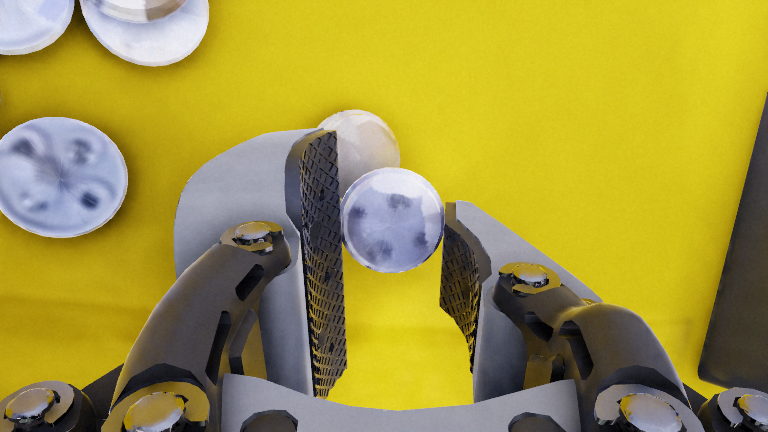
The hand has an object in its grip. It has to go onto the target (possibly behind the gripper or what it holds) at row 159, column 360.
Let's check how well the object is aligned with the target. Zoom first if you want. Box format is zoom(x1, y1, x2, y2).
zoom(210, 100, 510, 400)
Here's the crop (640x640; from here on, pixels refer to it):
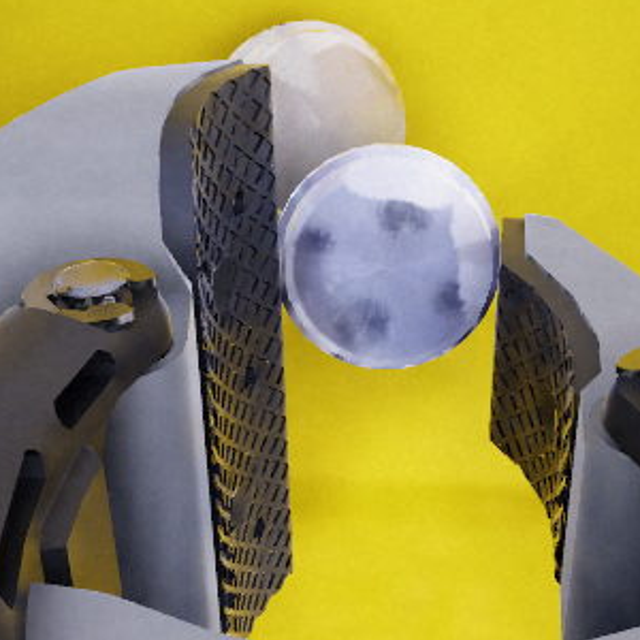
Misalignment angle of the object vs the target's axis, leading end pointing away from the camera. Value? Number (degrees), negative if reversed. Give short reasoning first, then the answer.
Leading end at (386, 254)
10 mm back along its center line: (390, 276)
If it were straight, that would be at (424, 266)
The difference has a component of 28.5 px closer to the camera
At about 8.35 px/mm, that's 28.5 / 8.35 = 3.4 mm
Its rear end leans asin(3.4 / 10) = 20° that way, so its leading end points farther from the camera
Final answer: +20
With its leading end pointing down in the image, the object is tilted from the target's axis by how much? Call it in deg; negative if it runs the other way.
-10
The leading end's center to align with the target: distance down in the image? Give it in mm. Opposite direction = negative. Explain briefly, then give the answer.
Leading end at (386, 254), target at (322, 126)
Gap along the axis ≈ 13.1 mm
Pushed straight on, it lands at (344, 240)
Its miss has a component of 106.8 px down in the image
Scale that way ≈ 8.05 px/mm
Offset = 106.8 / 8.05 = 13.3 mm
Final answer: -13.3
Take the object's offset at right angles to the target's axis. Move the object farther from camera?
No
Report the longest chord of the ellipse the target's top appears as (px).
190 px
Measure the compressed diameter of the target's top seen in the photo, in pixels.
176 px
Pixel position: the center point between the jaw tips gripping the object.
(387, 263)
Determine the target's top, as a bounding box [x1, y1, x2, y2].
[230, 30, 406, 219]
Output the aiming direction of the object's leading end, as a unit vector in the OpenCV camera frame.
[-0.02, -0.23, 0.97]
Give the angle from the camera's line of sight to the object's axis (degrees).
14°
